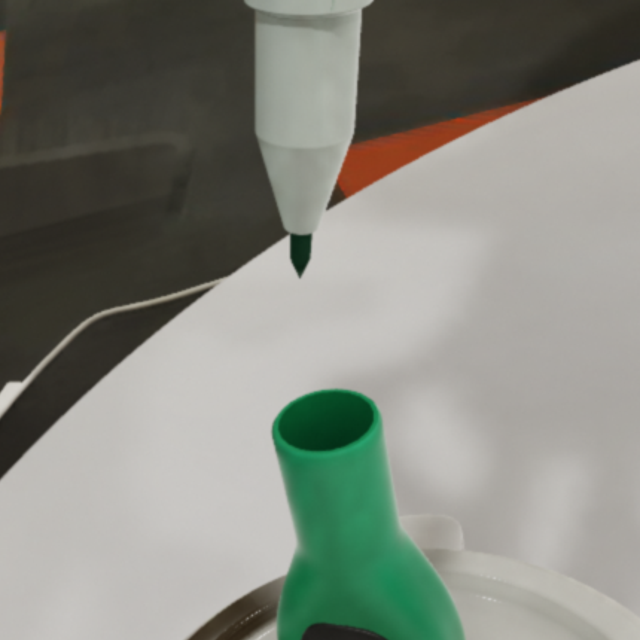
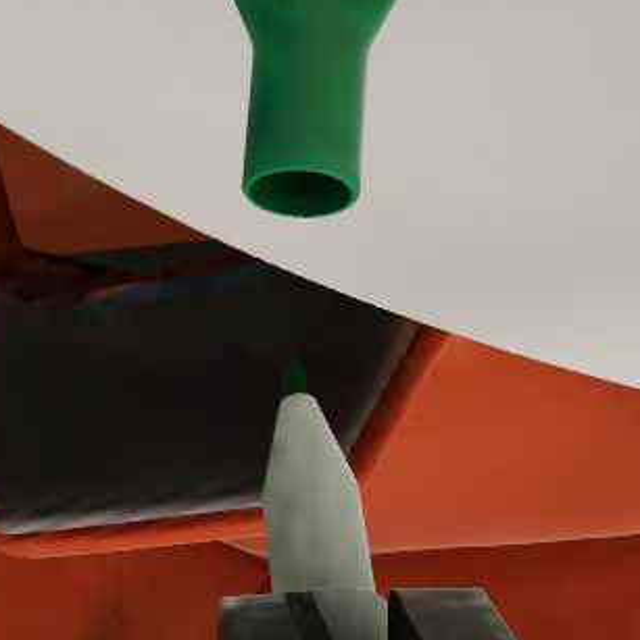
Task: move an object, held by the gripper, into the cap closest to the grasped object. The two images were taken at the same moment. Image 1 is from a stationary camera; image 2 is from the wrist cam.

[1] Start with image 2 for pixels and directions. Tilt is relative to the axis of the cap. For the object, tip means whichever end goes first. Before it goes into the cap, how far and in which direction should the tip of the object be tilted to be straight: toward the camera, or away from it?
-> 6° toward the camera
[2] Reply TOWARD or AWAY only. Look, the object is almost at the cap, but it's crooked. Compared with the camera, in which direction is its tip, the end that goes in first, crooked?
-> AWAY
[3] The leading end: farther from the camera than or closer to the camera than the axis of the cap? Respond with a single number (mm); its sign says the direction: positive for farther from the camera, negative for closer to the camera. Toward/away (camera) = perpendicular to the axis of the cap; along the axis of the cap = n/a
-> -0.5
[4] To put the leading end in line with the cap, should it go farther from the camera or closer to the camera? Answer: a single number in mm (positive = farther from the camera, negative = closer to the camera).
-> 0.5
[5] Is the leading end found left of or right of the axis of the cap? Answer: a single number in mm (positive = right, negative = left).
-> 0.1
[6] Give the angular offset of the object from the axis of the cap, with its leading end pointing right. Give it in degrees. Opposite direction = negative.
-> -10
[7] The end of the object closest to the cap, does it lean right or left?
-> It leans left.
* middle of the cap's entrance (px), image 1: [325, 420]
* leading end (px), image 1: [299, 279]
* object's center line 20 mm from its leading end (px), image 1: [306, 60]
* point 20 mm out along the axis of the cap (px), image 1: [290, 243]
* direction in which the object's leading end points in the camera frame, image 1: [0.04, 0.86, 0.51]
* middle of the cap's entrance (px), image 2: [300, 193]
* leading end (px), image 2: [290, 351]
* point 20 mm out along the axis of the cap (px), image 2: [286, 394]
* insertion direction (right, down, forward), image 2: [0.13, -0.92, 0.37]
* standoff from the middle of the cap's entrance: 16.0 mm
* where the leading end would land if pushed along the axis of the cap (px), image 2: [301, 191]
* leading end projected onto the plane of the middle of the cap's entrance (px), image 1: [327, 417]
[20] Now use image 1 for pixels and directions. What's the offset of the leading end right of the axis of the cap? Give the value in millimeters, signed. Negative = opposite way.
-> 0.2
